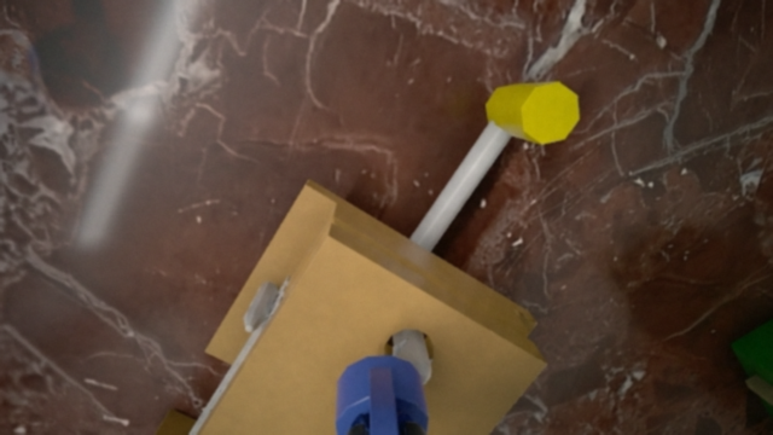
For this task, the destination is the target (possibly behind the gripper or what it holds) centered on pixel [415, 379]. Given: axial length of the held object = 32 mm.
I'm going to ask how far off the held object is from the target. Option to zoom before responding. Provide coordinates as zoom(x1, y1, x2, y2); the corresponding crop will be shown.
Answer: zoom(300, 275, 460, 435)
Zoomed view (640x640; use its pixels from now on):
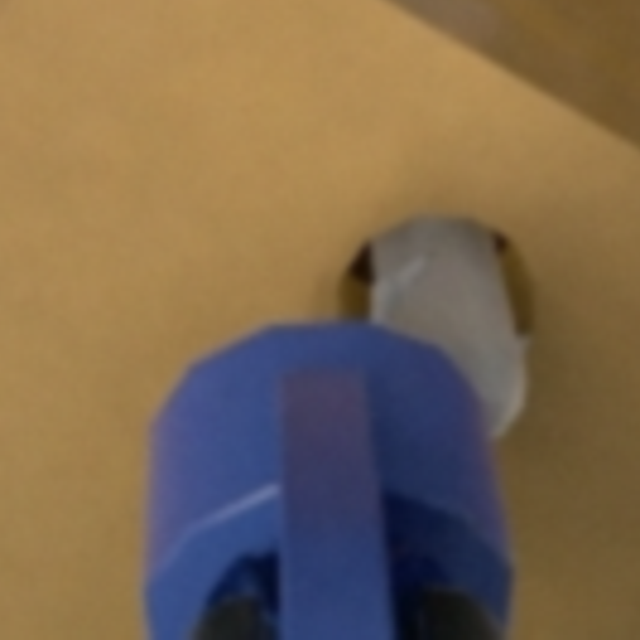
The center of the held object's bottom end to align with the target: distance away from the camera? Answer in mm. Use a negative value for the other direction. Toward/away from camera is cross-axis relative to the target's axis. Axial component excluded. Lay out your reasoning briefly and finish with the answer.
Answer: Leading end at (320, 439), target at (462, 418)
Gap along the axis ≈ 2.3 mm
Pushed straight on, it lands at (318, 415)
Its miss has a component of 20.3 px nearer to the camera
Scale that way ≈ 13.31 px/mm
Offset = 20.3 / 13.31 = 1.5 mm
=> 1.5
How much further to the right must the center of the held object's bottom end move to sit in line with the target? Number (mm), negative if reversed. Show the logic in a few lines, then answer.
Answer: Leading end at (320, 439), target at (462, 418)
Gap along the axis ≈ 2.3 mm
Pushed straight on, it lands at (318, 415)
Its miss has a component of 142.5 px to the left
Scale that way ≈ 15.43 px/mm
Offset = 142.5 / 15.43 = 9.2 mm
=> 9.2
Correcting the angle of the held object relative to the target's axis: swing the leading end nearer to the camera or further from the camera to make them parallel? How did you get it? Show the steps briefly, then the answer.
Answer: If it were straight, the held object would be seen about 37° from end-on
It's seen about 49° from end-on
Its rear end leans 49 - 37 = 12° further from the camera, so its leading end points nearer to the camera
=> Further
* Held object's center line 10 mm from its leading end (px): (328, 578)
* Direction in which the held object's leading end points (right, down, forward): [-0.06, -0.47, 0.88]
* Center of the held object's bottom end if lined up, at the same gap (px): (466, 441)
